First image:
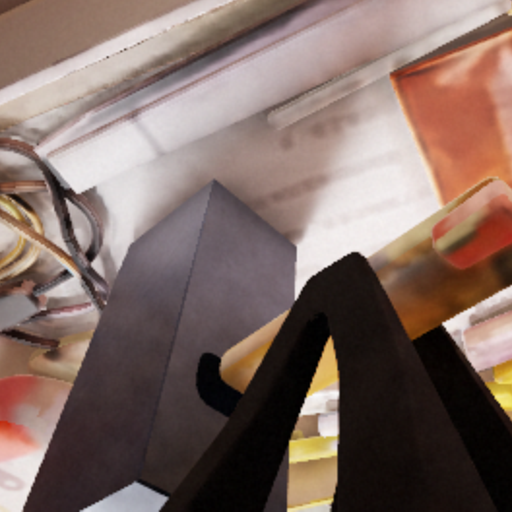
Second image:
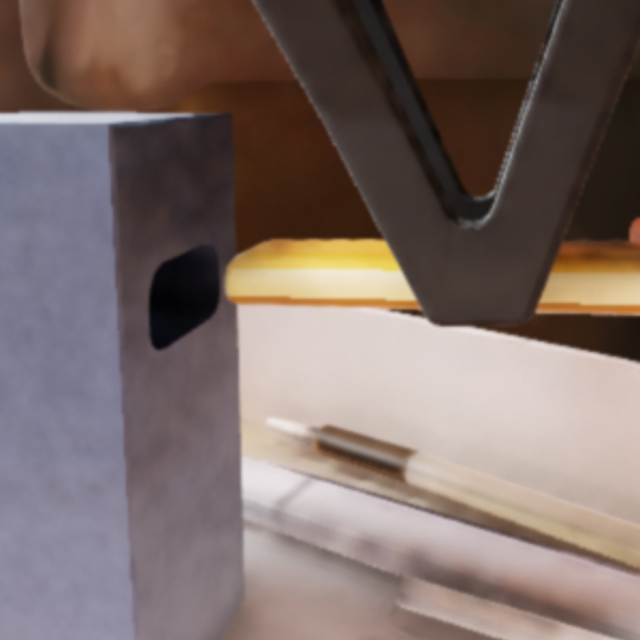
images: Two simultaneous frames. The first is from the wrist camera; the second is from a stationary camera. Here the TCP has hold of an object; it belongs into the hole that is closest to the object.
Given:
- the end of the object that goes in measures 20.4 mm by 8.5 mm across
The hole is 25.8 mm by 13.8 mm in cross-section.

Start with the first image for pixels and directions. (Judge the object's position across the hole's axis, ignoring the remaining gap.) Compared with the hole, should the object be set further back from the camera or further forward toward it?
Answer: Further back
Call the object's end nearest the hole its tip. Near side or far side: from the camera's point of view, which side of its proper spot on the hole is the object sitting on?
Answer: Near side
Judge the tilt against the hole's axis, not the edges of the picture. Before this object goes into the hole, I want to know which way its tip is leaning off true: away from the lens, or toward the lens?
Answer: Away from the lens
